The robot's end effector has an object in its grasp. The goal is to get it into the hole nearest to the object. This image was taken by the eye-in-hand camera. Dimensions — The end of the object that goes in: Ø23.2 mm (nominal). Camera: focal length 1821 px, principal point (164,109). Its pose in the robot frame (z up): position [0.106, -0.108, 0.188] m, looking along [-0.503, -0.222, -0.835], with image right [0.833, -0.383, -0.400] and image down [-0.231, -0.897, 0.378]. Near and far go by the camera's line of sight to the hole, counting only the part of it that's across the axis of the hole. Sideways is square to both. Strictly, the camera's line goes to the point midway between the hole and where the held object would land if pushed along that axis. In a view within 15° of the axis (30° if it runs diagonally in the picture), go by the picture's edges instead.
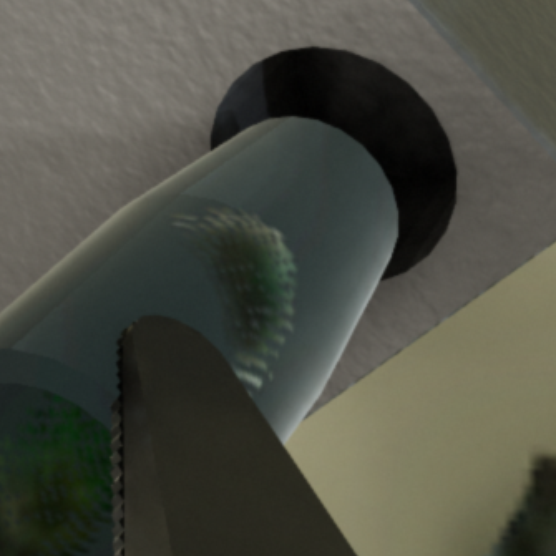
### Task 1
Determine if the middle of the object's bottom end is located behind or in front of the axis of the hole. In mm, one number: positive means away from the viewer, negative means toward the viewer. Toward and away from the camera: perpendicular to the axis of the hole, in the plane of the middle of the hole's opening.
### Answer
3.3
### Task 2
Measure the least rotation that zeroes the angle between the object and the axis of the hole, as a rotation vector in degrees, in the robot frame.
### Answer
[2, 1, 0]
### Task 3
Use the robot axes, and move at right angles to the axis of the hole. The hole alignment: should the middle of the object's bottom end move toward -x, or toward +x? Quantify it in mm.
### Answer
2.5 mm +x
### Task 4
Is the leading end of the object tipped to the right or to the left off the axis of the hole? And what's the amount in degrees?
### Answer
2° right
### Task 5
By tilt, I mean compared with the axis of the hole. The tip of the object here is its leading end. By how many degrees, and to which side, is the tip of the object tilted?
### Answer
2° to the right
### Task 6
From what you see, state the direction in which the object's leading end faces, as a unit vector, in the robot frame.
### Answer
[0.02, -0.03, -1.00]
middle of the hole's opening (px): (330,168)
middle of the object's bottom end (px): (304,208)
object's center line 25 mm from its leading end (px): (195,327)
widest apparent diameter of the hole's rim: 261 px
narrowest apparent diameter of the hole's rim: 222 px
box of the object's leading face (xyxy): [213, 114, 399, 299]
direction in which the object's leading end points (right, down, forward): [0.43, -0.35, 0.83]
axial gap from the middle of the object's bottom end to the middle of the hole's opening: 3.2 mm
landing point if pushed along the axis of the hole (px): (315,194)
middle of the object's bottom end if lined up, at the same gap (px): (319,182)
